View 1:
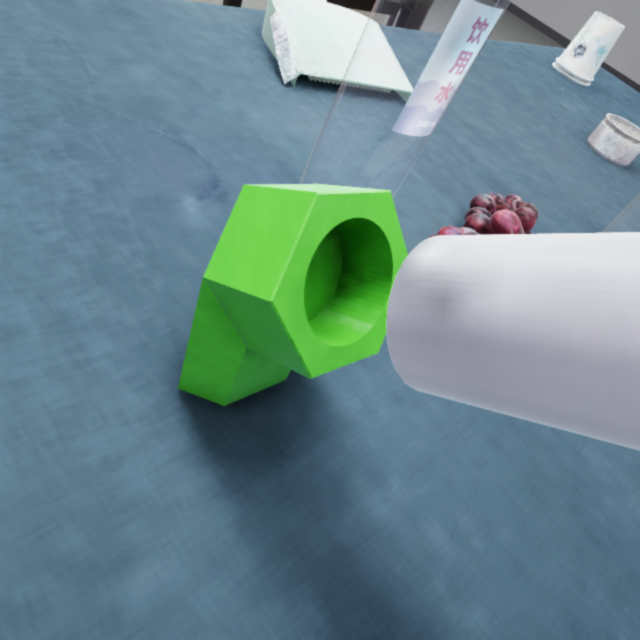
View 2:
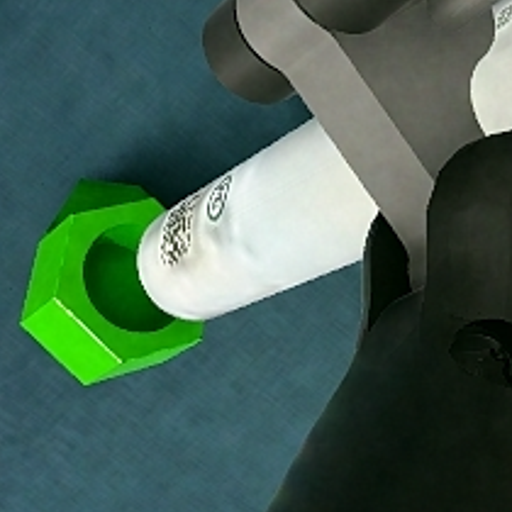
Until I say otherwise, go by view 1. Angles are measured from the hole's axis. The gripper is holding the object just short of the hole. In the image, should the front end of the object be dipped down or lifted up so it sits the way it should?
up
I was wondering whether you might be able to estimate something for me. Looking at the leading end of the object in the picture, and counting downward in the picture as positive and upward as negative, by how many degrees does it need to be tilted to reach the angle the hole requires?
-8°
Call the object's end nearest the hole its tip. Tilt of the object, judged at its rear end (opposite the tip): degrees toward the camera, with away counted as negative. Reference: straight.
4°
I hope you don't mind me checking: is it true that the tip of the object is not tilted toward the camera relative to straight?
Yes
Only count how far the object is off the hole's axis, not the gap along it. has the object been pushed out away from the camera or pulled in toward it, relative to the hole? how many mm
pulled in toward the camera, 6.6 mm
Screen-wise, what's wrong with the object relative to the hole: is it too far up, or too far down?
It's too far down on the screen.
